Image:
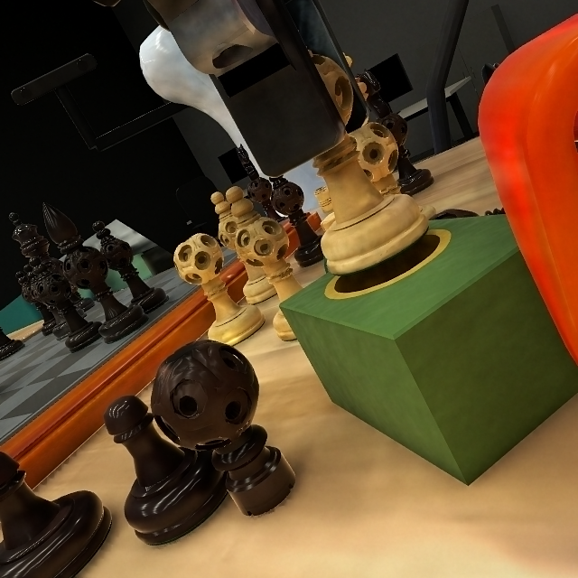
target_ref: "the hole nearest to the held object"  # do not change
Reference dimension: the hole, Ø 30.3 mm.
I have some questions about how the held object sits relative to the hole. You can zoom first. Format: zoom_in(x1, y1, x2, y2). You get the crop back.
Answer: zoom_in(270, 110, 510, 350)
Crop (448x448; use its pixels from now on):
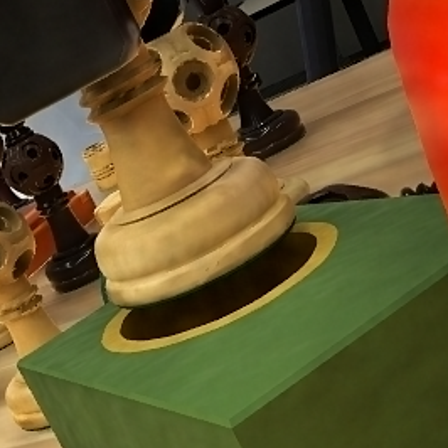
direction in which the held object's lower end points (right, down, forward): [0.47, 0.85, 0.23]
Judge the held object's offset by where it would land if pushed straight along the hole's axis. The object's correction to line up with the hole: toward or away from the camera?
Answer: Toward
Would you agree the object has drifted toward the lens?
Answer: No
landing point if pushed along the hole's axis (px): (212, 277)
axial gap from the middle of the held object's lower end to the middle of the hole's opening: 3.0 mm
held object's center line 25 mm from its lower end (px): (126, 103)
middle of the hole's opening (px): (215, 284)
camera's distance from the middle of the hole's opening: 14.5 cm
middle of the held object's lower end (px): (203, 259)
